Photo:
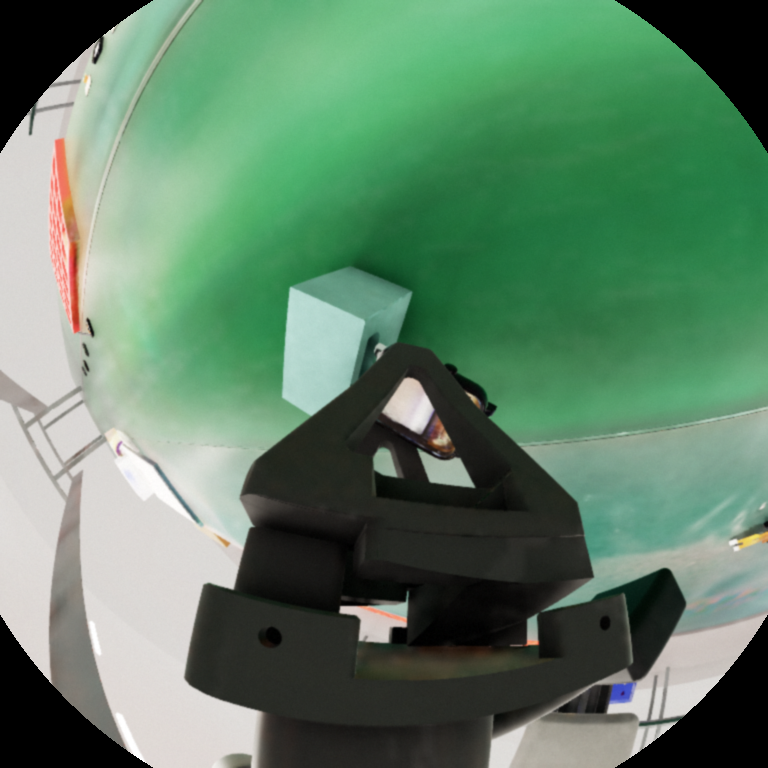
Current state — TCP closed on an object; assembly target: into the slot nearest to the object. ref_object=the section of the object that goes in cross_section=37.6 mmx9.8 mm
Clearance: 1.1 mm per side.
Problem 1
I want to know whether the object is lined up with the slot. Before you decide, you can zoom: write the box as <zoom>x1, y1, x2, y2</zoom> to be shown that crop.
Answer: <zoom>260, 270, 440, 450</zoom>
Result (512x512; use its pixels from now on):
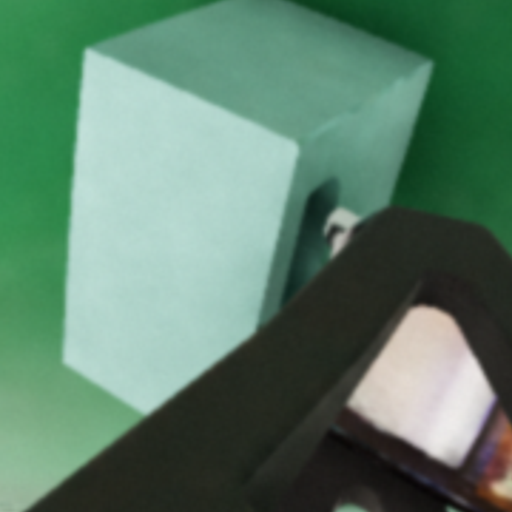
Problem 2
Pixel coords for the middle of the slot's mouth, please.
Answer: (299, 288)
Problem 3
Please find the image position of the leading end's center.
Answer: (306, 292)
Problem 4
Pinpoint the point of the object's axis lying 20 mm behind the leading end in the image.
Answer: (425, 357)
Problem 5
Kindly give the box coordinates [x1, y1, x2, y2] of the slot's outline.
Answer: [260, 176, 340, 395]
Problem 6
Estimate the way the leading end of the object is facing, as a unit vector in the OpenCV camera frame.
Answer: [-0.85, -0.47, 0.23]
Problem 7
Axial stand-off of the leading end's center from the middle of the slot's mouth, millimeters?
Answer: 3 mm
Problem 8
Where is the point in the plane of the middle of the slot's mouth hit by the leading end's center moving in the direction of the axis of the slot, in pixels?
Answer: (290, 283)
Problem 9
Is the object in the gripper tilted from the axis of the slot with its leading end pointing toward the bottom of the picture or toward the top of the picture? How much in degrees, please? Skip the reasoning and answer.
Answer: 1° up
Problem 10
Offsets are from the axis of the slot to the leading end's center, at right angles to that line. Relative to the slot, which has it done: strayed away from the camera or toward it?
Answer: toward
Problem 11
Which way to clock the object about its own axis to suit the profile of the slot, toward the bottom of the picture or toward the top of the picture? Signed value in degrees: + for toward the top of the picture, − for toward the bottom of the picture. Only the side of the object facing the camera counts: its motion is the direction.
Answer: -3
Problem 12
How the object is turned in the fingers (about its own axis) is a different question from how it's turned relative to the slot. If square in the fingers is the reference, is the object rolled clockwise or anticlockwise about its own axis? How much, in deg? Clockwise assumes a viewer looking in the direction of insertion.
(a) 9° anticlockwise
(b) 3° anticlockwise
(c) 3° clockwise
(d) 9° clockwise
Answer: d
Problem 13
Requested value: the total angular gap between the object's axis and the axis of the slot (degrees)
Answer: 1
